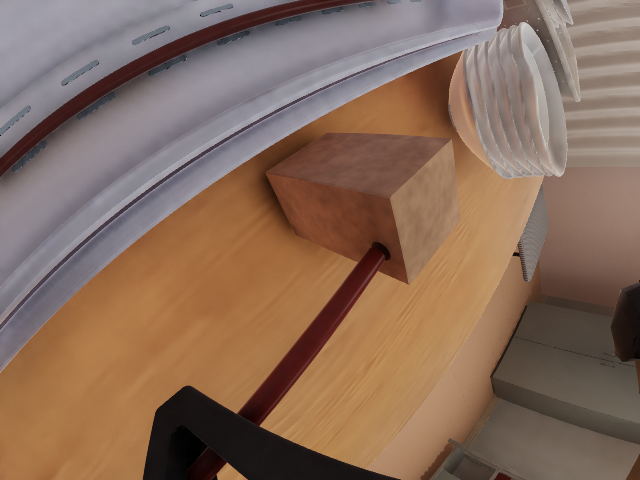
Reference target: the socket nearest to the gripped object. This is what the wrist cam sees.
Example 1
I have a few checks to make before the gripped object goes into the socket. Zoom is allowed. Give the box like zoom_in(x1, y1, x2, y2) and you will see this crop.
zoom_in(310, 220, 410, 320)
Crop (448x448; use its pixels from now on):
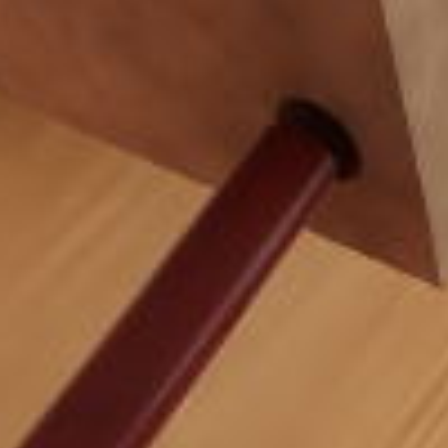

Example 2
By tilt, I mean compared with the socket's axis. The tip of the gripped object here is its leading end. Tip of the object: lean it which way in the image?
Right

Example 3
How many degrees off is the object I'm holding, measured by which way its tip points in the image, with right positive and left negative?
-7°

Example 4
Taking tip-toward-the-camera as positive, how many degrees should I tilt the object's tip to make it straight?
7 degrees

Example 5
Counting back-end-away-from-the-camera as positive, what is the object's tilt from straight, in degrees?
-7 degrees
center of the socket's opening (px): (317, 139)
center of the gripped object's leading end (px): (297, 156)
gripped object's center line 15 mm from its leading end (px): (189, 306)
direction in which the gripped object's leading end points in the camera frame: [0.58, -0.63, 0.52]
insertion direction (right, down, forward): [0.69, -0.61, 0.39]
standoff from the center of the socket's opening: 2.4 mm
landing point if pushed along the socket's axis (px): (317, 135)
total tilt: 10°
